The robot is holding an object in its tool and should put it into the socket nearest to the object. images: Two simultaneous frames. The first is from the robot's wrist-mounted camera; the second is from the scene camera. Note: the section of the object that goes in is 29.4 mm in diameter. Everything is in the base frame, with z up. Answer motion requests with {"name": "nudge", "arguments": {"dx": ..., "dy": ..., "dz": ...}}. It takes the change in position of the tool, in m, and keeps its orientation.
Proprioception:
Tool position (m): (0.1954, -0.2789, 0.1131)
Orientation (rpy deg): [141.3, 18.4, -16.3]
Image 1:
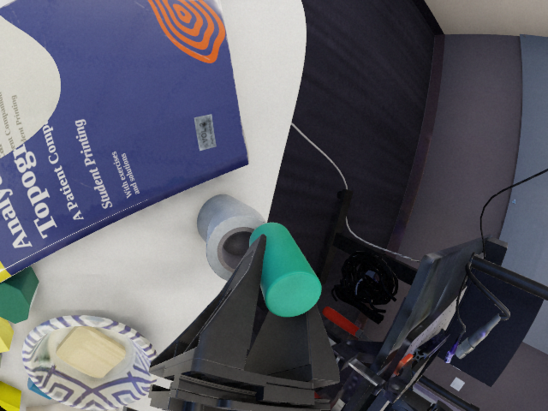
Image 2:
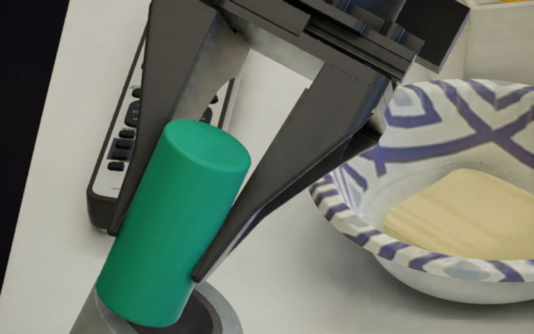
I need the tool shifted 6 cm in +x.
{"name": "nudge", "arguments": {"dx": 0.0600, "dy": 0.0000, "dz": 0.0000}}
